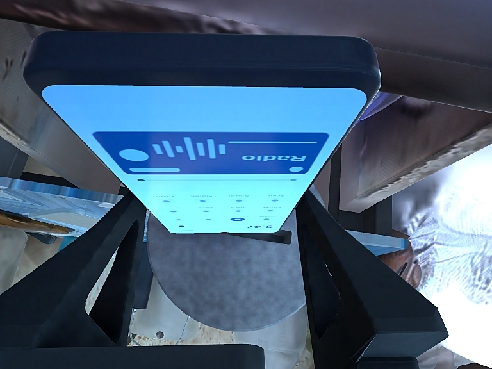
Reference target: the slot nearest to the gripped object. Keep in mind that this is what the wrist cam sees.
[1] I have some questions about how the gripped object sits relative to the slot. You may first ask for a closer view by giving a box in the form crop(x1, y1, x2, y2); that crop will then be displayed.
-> crop(90, 40, 360, 310)
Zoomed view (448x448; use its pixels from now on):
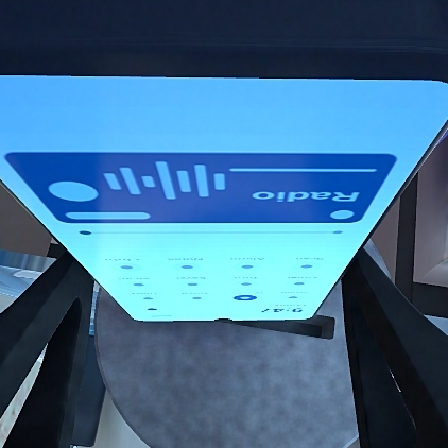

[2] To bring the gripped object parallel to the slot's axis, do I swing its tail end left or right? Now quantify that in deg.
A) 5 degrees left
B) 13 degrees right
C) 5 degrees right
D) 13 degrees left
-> C
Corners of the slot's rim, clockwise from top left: (171, 290), (335, 317), (333, 340), (166, 313)
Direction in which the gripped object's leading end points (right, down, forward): [-0.04, 0.34, 0.94]
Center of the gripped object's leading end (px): (223, 310)

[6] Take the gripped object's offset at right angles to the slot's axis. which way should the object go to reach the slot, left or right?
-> right

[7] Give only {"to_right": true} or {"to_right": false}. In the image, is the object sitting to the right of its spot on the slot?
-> {"to_right": false}

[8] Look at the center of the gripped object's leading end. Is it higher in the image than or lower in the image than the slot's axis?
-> Lower

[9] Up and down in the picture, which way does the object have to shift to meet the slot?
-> Up
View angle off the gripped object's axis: 12 degrees
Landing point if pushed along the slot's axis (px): (221, 317)
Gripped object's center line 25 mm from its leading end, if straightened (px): (227, 298)
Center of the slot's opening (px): (252, 315)

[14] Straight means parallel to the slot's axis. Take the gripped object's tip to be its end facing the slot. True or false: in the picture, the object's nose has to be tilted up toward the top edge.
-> True

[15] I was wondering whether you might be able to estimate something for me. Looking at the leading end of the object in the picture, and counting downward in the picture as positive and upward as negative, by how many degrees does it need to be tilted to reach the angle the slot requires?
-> -2°
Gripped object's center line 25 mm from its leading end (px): (222, 295)

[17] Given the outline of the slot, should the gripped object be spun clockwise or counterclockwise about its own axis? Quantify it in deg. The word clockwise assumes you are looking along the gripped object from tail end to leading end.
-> 9 degrees clockwise

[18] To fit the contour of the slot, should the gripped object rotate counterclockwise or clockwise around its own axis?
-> Clockwise
